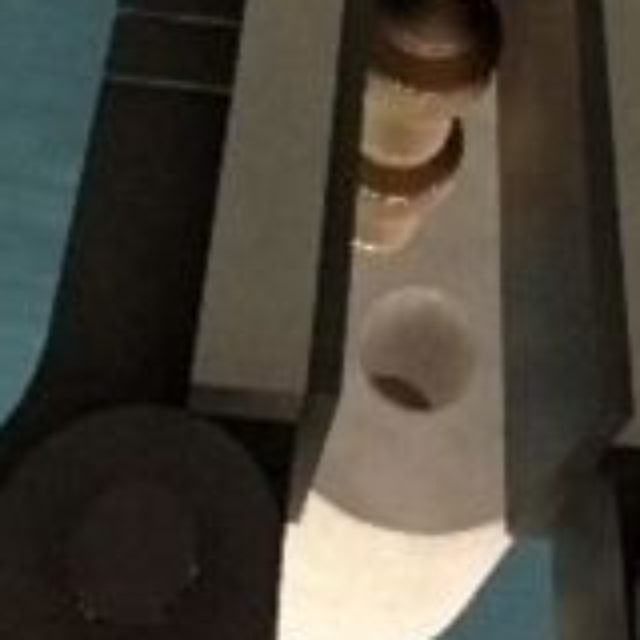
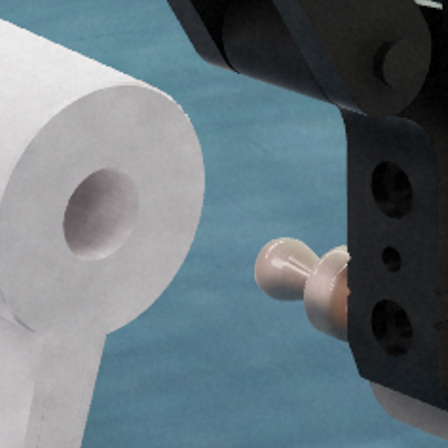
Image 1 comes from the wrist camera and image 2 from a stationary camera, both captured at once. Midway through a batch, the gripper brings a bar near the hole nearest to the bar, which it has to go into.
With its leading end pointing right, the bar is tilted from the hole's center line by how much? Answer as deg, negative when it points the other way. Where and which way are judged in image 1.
0.8

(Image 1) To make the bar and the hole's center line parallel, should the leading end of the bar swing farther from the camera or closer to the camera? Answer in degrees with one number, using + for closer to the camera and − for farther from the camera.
3.2

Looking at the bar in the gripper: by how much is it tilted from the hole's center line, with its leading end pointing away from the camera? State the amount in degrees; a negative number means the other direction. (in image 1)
3.2
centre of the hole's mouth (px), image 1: (420, 347)
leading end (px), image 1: (370, 220)
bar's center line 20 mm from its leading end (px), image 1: (402, 106)
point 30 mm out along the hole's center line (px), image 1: (486, 198)
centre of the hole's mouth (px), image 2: (101, 214)
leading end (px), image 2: (269, 263)
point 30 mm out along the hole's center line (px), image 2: (260, 292)
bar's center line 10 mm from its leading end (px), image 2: (327, 285)
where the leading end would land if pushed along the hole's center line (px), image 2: (153, 207)
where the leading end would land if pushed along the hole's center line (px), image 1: (334, 328)

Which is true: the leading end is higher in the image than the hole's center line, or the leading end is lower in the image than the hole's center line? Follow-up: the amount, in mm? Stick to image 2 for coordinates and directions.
4 mm higher

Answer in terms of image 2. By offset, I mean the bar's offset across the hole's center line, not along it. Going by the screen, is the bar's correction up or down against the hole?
The correction is down on the screen.
